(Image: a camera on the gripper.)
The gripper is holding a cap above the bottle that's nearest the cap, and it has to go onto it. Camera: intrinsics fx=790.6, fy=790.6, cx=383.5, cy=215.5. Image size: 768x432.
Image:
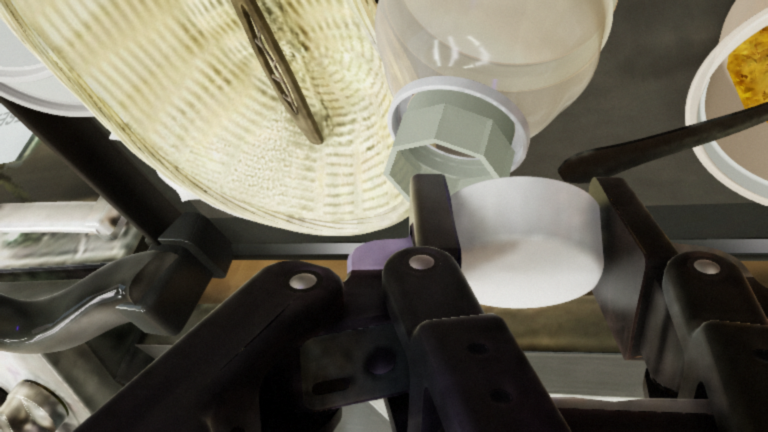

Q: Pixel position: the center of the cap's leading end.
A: (517, 218)
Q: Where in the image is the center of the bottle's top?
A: (443, 181)
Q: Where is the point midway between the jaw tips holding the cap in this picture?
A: (512, 215)
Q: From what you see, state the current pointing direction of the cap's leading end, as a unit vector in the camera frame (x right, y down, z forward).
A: [0.06, -0.87, 0.48]
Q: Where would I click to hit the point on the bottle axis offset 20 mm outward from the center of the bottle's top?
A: (423, 255)
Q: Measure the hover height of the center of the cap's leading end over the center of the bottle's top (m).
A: 0.0090
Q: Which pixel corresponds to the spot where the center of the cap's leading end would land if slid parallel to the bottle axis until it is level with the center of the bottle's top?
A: (524, 184)
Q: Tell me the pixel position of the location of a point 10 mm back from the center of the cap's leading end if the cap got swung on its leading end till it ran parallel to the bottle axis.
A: (509, 257)
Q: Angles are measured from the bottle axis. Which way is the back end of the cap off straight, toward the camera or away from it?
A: Away from the camera, by 4°.
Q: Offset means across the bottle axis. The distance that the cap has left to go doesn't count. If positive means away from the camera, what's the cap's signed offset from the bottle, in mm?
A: -5.7 mm
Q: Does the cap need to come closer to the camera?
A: No.
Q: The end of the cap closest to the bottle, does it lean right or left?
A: It leans left.
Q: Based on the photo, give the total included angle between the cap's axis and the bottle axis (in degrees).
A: 12
